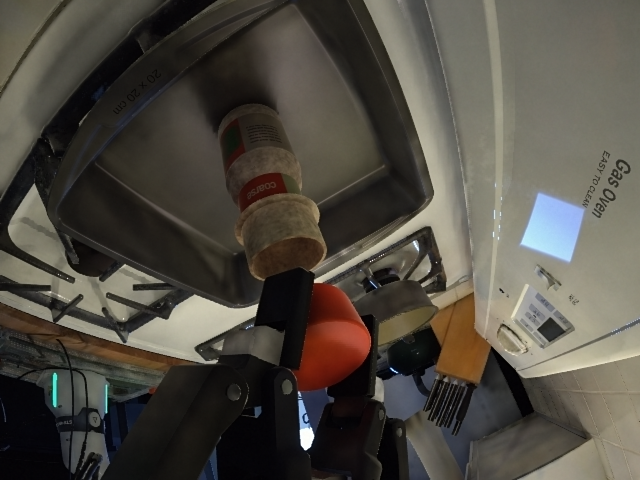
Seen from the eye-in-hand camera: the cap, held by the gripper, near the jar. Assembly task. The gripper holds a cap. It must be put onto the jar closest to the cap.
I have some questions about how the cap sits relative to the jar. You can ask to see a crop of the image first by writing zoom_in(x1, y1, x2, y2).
zoom_in(210, 210, 400, 400)
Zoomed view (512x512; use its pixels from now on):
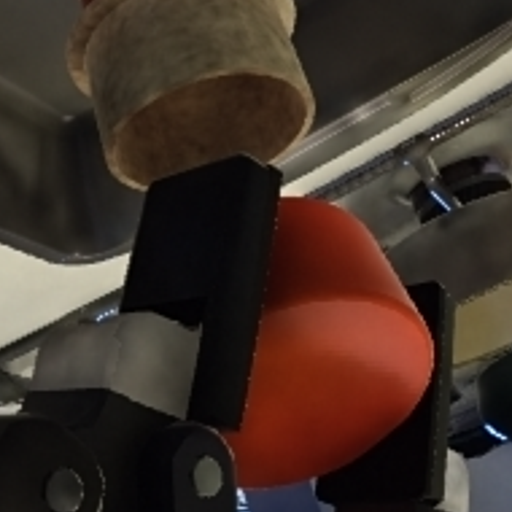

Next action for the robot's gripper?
Swing the cap's back end 3.8 degrees to the left and 23.5 degrees further from the camera, pivoting on its leading end. Shift the cap 0.9 mm to the right and 2.2 mm nearer to the camera. Then guide it straight on.

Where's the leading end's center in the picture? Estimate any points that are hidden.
(256, 302)

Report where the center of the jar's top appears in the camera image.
(211, 137)

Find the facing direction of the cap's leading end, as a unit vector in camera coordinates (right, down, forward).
[-0.31, -0.48, 0.82]

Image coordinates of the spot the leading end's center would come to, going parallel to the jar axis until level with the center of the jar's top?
(209, 145)
